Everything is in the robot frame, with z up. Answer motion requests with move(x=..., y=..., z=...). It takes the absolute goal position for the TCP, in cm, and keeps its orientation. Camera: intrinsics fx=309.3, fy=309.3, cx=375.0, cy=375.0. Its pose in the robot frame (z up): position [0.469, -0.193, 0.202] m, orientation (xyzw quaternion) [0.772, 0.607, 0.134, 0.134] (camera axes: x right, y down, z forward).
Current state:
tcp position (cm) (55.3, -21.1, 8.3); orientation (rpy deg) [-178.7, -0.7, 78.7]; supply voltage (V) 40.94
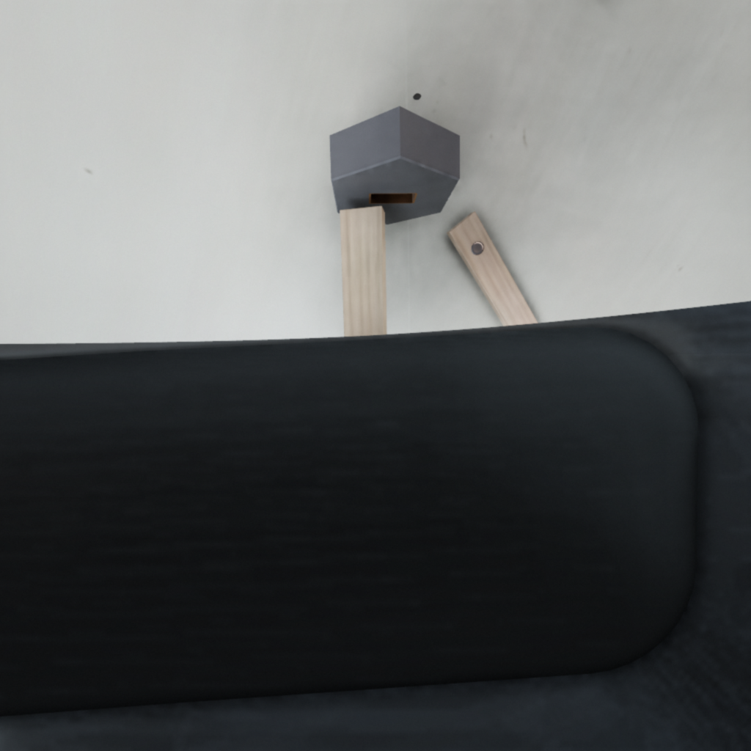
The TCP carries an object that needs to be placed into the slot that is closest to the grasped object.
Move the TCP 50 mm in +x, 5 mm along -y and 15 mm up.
move(x=60.3, y=-21.6, z=9.8)
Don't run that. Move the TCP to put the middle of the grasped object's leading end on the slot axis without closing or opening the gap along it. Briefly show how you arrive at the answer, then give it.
Now at (55.3, -21.1, 8.3)
Move by (0.4, 1.2, -0.3)
x: 55.3 + 0.4 = 55.7
y: -21.1 + 1.2 = -19.9
z: 8.3 - 0.3 = 8.0
Answer: move(x=55.7, y=-19.9, z=8.0)
